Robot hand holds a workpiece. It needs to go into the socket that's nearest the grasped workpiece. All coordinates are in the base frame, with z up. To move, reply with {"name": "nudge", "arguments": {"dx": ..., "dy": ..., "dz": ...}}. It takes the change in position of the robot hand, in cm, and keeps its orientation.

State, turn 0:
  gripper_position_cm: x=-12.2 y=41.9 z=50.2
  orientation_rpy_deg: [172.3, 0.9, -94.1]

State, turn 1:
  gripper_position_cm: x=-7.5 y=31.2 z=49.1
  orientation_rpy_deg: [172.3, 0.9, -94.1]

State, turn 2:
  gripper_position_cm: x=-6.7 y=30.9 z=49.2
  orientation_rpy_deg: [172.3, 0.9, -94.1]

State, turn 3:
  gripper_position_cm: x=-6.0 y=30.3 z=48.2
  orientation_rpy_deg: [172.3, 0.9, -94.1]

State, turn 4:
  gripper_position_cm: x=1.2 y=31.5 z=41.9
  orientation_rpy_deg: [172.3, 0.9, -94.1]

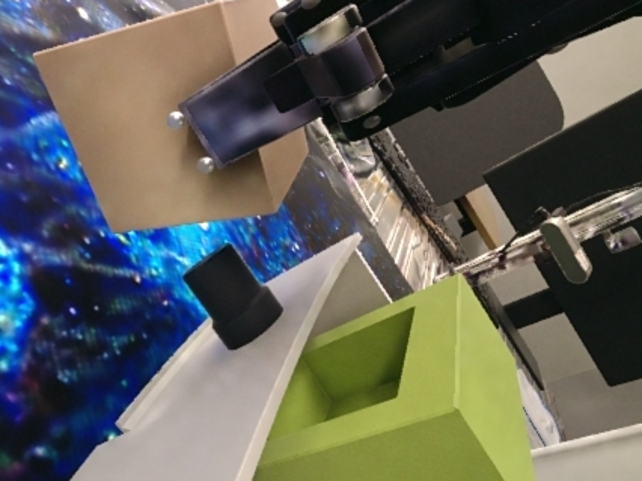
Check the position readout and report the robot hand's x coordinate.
1.2 cm
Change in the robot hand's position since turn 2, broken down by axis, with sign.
x=7.9 y=0.6 z=-7.3
